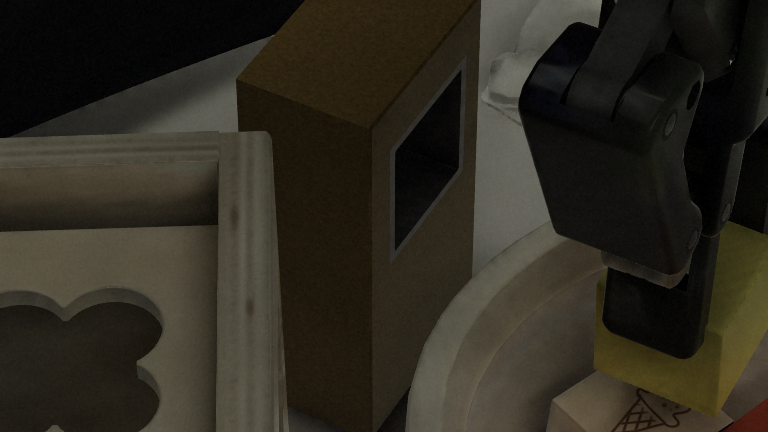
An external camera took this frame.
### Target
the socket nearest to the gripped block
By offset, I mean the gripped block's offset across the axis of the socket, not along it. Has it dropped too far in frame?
Yes
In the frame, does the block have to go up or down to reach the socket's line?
It has to go up in the frame.
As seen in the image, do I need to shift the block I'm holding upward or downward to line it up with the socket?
upward
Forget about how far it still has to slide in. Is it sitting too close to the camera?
Yes
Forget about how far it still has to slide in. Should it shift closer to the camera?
No
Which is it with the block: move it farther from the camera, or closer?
Move it farther from the camera, 10.1 mm.
